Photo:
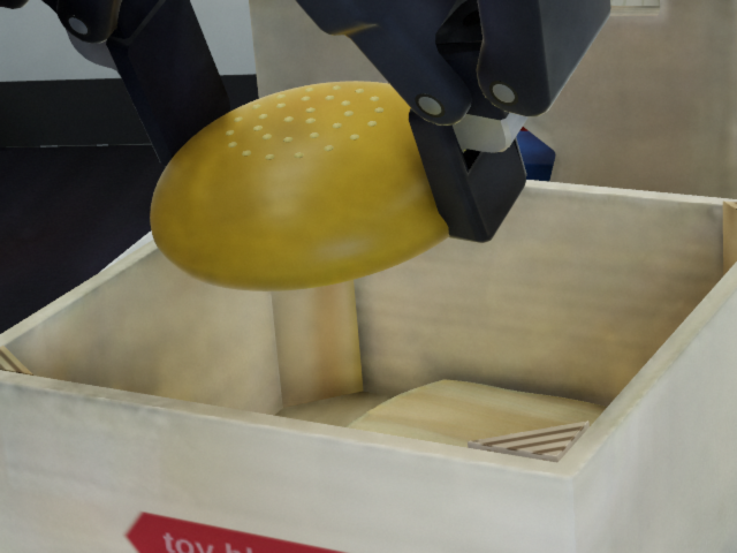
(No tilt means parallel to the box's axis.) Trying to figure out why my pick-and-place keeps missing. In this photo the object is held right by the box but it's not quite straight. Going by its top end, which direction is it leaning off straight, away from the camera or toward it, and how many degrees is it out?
Toward the camera, 7°
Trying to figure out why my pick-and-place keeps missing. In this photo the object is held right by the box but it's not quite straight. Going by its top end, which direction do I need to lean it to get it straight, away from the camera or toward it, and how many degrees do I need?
Away from the camera, 7°
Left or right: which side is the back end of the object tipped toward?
Left
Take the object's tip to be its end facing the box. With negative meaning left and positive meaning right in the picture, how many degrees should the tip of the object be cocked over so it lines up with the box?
-6°
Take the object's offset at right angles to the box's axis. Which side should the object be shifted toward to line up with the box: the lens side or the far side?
the lens side
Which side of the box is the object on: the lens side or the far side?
the far side
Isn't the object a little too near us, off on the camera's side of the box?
No
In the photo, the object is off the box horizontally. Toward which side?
The left side
